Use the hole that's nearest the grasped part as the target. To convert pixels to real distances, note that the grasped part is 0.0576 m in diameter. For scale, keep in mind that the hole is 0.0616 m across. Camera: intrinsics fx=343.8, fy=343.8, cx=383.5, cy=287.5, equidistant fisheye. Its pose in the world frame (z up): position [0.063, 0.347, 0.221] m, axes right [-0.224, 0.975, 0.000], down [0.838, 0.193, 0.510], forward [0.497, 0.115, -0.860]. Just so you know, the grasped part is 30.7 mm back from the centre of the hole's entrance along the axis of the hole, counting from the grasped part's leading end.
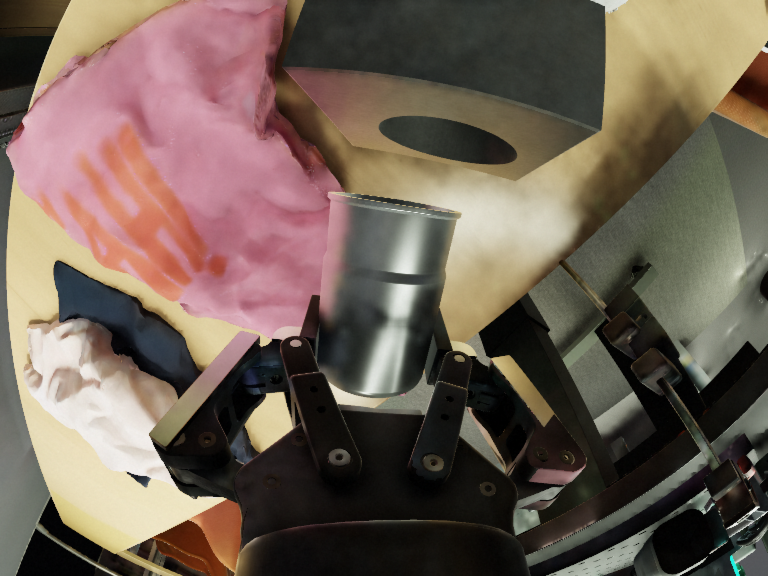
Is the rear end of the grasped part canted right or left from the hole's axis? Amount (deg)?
3 degrees right

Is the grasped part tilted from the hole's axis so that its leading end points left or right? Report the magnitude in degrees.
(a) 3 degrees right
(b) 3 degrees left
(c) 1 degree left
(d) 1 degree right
b

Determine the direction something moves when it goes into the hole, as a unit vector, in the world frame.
[-0.94, 0.00, -0.34]

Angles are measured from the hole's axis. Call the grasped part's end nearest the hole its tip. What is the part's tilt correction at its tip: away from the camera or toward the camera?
The tip needs 7° away from the camera.

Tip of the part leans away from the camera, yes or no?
No

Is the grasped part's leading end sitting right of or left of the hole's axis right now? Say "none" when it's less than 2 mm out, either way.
Left

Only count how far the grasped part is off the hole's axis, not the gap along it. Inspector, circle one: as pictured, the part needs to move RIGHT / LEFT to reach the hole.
Right

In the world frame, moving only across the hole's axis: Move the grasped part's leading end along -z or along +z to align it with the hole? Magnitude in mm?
1.3 mm +z

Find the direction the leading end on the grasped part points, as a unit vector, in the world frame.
[-0.97, -0.07, -0.23]

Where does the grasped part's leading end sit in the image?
[395, 201]

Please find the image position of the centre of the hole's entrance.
[447, 142]

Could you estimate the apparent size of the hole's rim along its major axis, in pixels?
141

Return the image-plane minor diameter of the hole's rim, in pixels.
39

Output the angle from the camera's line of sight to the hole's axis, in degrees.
74

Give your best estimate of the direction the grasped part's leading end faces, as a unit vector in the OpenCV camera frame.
[0.15, -0.95, -0.29]

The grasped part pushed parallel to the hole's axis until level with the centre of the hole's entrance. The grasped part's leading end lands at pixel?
[410, 133]

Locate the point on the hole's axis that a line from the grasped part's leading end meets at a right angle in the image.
[433, 209]
